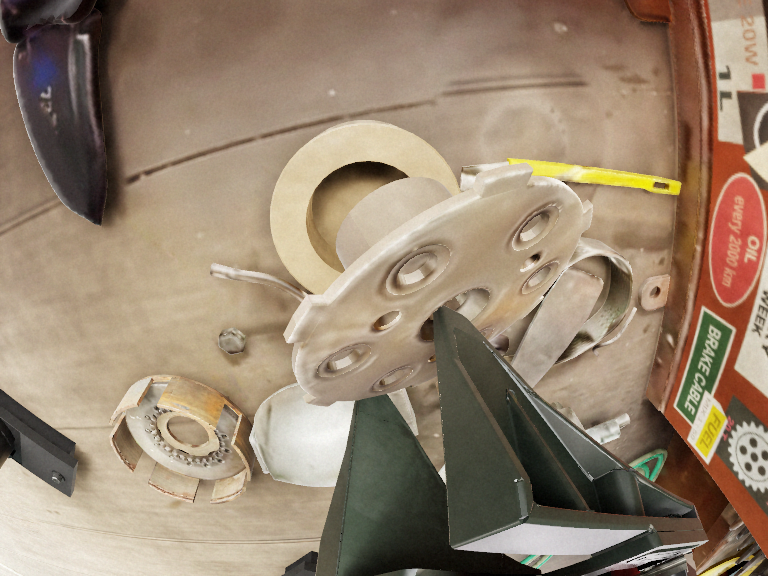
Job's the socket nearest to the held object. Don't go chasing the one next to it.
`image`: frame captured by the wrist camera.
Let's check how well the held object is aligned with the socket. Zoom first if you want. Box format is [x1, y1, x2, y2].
[260, 80, 520, 340]
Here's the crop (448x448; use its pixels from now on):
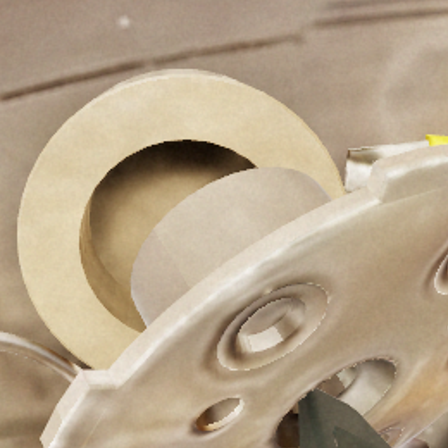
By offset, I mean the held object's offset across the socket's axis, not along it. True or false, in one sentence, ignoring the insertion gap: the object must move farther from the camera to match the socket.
True, it must move farther from the camera.
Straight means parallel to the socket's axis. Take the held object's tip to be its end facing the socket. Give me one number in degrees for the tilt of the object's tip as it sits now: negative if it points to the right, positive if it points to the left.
+17°
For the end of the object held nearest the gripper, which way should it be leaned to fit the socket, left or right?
left
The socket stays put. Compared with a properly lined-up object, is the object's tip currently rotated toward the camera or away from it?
The tip is rotated 34° toward the camera.
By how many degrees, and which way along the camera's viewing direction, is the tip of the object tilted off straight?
34° toward the camera
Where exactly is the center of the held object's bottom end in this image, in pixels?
[232, 253]
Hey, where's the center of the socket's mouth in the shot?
[185, 244]
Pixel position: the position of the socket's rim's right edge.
[289, 223]
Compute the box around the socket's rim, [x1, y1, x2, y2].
[79, 140, 289, 341]
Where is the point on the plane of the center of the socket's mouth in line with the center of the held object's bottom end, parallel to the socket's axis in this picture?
[224, 228]
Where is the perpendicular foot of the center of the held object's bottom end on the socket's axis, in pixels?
[188, 271]
